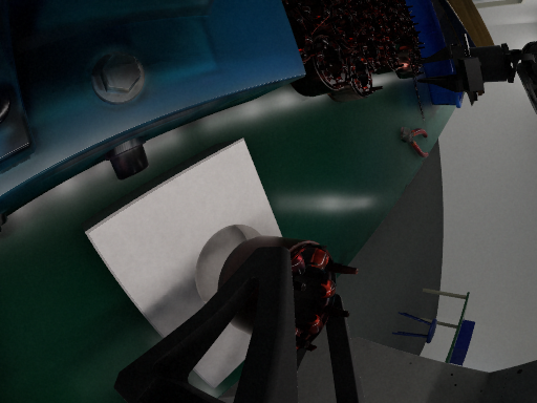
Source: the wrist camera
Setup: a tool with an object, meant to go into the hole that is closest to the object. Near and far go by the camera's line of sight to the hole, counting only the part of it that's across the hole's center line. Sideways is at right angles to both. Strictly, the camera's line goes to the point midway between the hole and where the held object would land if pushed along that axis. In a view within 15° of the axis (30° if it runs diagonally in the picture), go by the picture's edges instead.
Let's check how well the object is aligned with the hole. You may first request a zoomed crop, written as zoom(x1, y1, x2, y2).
zoom(110, 130, 360, 380)
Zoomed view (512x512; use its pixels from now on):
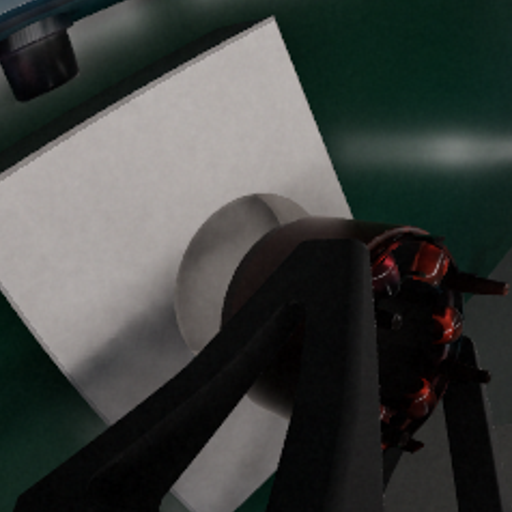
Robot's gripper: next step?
Swing the object's rear end 4° toward the bottom of the picture, pivoting on its leading end. Move the object 3 mm toward the top of the picture. Then guide it straight in.
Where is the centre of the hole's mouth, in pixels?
(258, 286)
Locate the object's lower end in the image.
(297, 314)
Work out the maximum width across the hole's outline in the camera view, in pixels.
186
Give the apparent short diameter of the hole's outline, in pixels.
145
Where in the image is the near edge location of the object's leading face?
(228, 286)
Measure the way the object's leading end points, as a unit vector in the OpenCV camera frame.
[-0.73, 0.00, 0.68]
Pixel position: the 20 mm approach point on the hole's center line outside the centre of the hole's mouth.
(308, 306)
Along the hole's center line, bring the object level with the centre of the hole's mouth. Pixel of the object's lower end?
(254, 296)
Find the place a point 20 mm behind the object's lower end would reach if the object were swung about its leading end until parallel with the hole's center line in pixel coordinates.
(357, 337)
